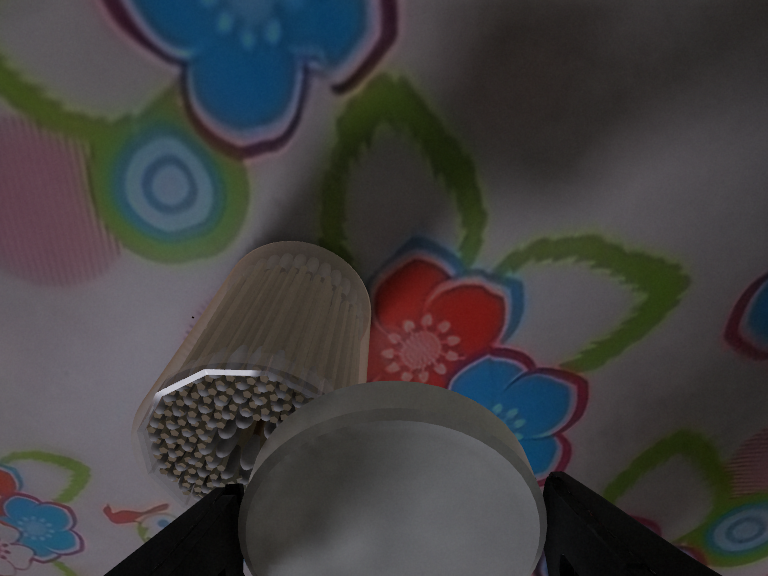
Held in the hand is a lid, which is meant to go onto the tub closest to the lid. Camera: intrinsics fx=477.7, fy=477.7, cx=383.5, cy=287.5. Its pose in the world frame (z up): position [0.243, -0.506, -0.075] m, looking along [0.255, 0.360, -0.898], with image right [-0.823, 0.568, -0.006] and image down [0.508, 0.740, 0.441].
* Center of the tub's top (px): [247, 456]
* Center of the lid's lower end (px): [392, 502]
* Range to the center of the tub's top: 12.3 cm
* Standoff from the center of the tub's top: 18.0 mm
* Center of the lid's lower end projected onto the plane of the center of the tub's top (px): [391, 435]
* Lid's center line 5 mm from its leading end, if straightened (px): [392, 525]
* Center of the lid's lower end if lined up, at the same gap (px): [223, 524]

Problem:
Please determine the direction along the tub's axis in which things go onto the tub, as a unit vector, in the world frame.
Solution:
[0.00, 0.00, -1.00]

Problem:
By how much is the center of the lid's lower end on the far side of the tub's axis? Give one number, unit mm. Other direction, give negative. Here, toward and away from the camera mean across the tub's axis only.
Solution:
-12.8

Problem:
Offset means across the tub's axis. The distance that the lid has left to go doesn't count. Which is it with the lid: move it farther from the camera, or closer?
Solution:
Move it farther from the camera, 12.8 mm.

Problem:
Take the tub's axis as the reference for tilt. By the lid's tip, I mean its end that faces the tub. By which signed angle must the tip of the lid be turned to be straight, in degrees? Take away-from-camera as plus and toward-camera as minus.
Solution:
-5°

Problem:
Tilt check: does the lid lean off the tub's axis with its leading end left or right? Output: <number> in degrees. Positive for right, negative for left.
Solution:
0

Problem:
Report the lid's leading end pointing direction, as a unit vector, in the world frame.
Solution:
[0.07, 0.06, -1.00]

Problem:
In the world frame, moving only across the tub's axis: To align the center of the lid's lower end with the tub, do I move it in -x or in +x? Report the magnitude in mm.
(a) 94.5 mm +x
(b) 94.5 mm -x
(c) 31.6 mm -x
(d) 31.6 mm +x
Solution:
d

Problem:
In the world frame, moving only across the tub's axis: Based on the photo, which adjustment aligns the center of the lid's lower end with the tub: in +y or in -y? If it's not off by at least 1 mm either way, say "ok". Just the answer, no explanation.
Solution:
-y

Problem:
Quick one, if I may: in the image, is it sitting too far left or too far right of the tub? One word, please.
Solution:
right
